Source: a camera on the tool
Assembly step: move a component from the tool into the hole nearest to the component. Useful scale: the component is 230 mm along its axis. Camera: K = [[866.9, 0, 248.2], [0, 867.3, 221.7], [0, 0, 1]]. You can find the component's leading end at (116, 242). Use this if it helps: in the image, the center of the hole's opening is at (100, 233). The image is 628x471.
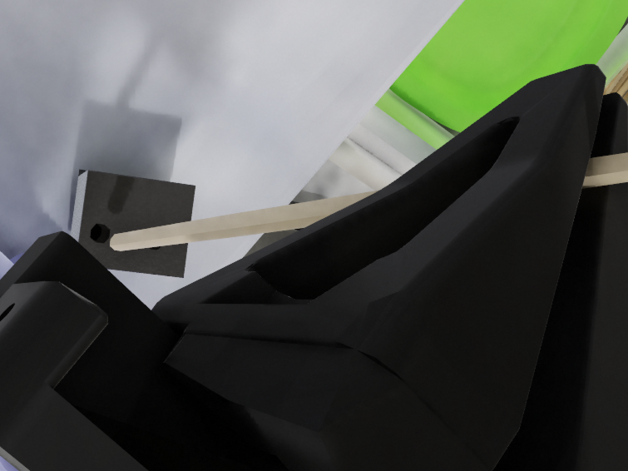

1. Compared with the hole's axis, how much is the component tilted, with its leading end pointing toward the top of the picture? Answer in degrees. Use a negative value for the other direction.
-5

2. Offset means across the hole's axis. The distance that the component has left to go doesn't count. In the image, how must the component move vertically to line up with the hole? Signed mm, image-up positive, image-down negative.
+2.9 mm

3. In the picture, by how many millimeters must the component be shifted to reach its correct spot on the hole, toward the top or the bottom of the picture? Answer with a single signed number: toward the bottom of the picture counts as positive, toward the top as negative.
-2.9 mm

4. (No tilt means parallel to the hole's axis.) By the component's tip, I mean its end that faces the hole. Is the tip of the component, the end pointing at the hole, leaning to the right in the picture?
No

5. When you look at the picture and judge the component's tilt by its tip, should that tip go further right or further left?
The tip should go further right.
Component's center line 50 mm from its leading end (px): (171, 234)
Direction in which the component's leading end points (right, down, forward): [-0.47, 0.07, 0.88]
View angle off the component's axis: 19 degrees
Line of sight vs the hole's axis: 5 degrees

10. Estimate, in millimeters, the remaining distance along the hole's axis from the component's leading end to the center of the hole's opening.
Can't tell exactly from nearly end-on: probably 2 to 36 mm. A look from the side would help.
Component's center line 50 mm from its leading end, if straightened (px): (134, 248)
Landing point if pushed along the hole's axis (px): (111, 241)
